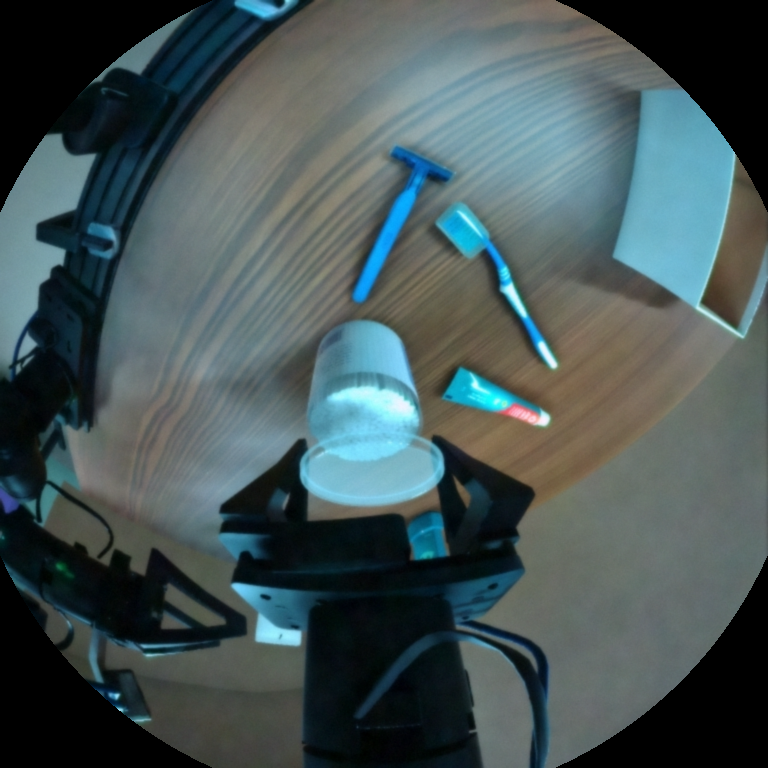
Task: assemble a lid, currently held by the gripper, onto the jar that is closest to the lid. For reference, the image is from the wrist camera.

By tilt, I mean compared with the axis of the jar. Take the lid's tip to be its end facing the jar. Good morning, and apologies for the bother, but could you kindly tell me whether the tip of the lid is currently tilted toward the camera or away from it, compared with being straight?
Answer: Toward

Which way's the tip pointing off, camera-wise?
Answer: Toward the camera.

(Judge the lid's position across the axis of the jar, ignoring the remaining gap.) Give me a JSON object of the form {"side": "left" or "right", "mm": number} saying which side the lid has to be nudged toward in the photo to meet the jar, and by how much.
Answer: {"side": "left", "mm": 2.9}

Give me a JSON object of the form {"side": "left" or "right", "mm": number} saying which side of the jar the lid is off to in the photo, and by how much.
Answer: {"side": "right", "mm": 2.9}
